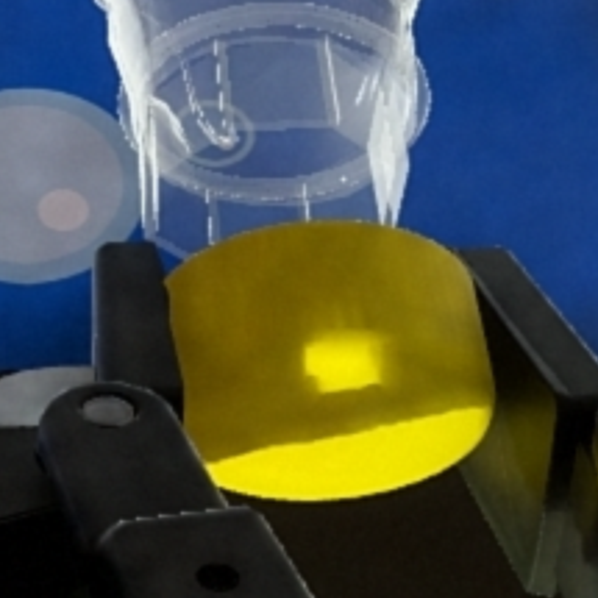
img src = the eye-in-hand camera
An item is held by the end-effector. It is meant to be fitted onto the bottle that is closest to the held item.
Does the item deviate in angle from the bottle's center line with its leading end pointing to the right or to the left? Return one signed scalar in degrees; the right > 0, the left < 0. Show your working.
Leading end at [309, 308]
10 mm back along its center line: [320, 388]
If it were straight, that would be at [319, 388]
The difference has a component of 1.0 px to the right
At about 9.59 px/mm, that's 1.0 / 9.59 = 0.1 mm
Its tail end leans asin(0.1 / 10) = 1° that way, so its leading end points to the left
So: -1
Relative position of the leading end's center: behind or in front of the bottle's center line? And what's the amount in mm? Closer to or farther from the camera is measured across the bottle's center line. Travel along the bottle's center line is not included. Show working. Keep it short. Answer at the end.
Leading end at [309, 308], bottle at [272, 203]
Gap along the axis ≈ 10.0 mm
Pushed straight on, it lands at [300, 234]
Its miss has a component of 33.3 px away from the viewer
Scale that way ≈ 5.2 px/mm
Offset = 33.3 / 5.2 = 6.4 mm
So: 6.4 mm behind
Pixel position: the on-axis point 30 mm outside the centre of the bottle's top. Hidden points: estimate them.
[300, 447]
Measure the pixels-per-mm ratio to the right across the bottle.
9.2
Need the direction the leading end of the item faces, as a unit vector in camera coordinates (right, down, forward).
[-0.02, -0.81, 0.58]
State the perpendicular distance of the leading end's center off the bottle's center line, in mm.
6.9
